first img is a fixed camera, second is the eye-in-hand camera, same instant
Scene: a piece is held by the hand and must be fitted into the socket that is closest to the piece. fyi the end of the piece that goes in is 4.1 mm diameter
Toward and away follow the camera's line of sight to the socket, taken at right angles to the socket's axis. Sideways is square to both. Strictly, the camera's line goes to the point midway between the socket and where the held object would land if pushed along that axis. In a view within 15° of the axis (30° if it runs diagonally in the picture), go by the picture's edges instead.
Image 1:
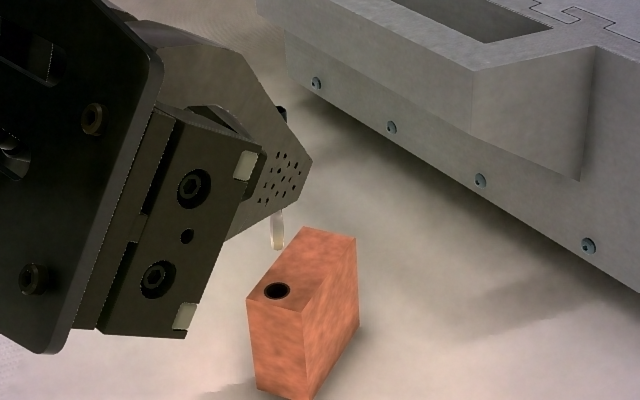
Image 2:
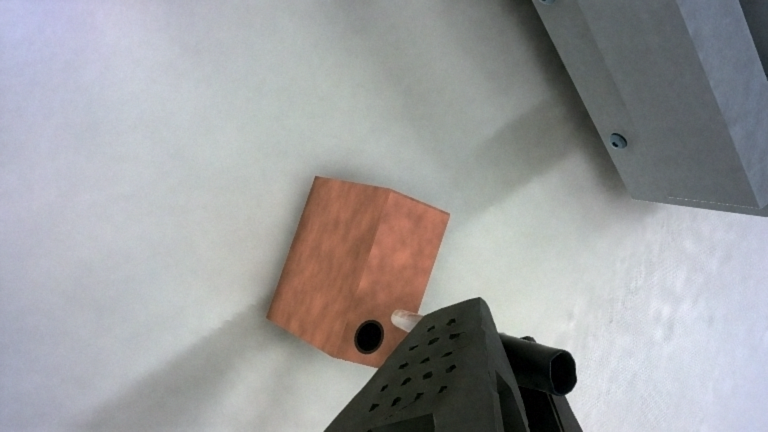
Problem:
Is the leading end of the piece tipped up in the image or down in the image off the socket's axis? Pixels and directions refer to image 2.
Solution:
Down

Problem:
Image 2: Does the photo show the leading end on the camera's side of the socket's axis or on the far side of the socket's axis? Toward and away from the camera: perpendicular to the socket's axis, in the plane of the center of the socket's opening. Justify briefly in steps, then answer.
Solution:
Image 2: leading end at (396, 317), socket at (369, 337)
Image 1: leading end at (277, 248), socket at (277, 290)
Let g be the gap along the axis, d the offset away from image 2's camera, and s the offset downward in image 2
s ≈ -6.1 mm
In image 2 it looks 3.1 mm out along the axis: 0.58 g + 0.81 d + 0.03 s = 3.1
In image 1 it looks 11.8 mm out along the axis: 0.78 g - 0.39 d - 0.5 s = 11.8
Solving: g = 9.8 mm, d = -2.9 mm
Final answer: Camera's side

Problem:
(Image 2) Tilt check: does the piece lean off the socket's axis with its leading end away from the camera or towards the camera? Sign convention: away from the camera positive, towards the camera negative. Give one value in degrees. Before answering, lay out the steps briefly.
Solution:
If it were straight, the piece would be seen about 37° from end-on
It's seen about 38° from end-on
Its tail end leans 38 - 37 = 1° away from the camera, so its leading end points towards the camera
Final answer: -1
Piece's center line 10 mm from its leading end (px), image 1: (277, 218)
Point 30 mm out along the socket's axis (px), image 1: (267, 203)
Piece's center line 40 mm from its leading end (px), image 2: (545, 360)
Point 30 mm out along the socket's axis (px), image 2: (454, 379)
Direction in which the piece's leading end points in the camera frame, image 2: [-0.58, -0.06, 0.81]
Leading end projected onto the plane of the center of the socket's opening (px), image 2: (370, 306)
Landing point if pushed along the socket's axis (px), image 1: (280, 275)
